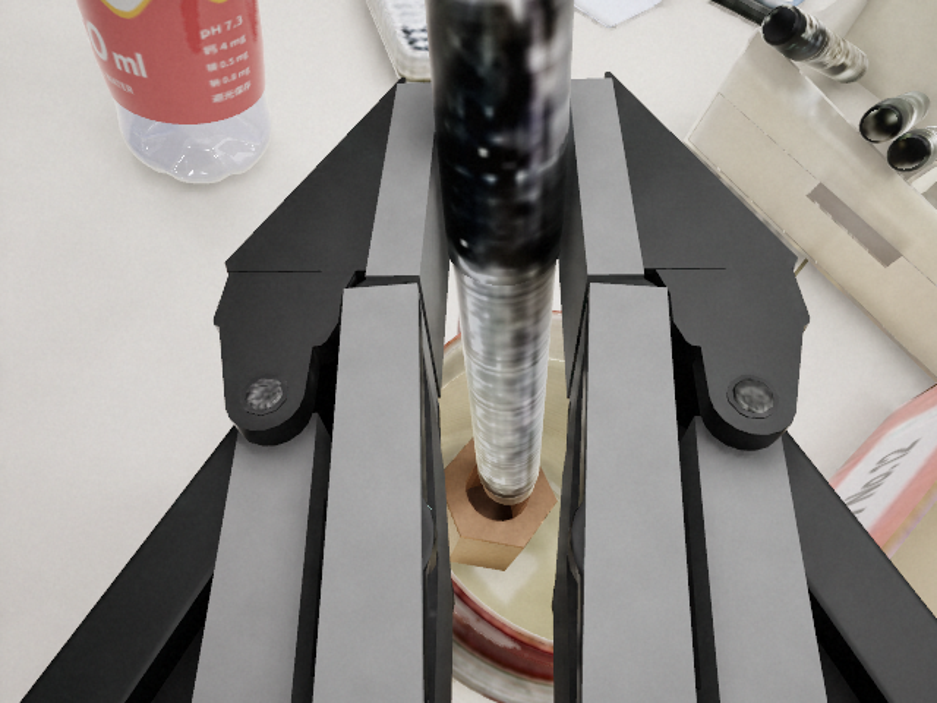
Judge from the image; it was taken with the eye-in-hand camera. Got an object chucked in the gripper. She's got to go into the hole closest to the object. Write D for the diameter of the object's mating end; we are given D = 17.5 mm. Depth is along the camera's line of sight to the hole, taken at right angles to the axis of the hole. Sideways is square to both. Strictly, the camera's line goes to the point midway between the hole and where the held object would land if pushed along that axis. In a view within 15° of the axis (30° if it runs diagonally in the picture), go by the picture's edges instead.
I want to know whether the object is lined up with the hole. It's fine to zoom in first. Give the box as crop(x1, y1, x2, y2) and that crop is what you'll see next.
crop(420, 320, 660, 560)
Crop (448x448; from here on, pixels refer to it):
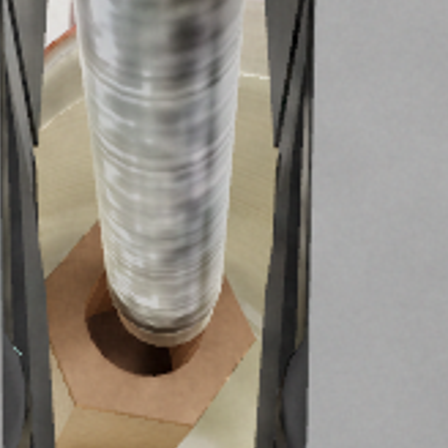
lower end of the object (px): (164, 302)
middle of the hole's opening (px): (145, 316)
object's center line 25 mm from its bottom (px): (163, 236)
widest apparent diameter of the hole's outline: 124 px
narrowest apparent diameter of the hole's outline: 112 px
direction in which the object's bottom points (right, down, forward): [0.06, 0.56, 0.83]
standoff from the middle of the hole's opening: 2.0 mm
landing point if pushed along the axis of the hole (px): (162, 307)
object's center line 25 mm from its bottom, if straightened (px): (203, 237)

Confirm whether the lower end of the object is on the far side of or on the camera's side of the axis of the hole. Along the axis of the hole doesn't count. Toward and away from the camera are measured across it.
far side

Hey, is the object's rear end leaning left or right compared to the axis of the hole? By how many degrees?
11.6° left

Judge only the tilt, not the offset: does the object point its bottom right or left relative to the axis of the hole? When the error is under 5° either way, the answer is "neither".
right
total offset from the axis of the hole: 3.4 mm
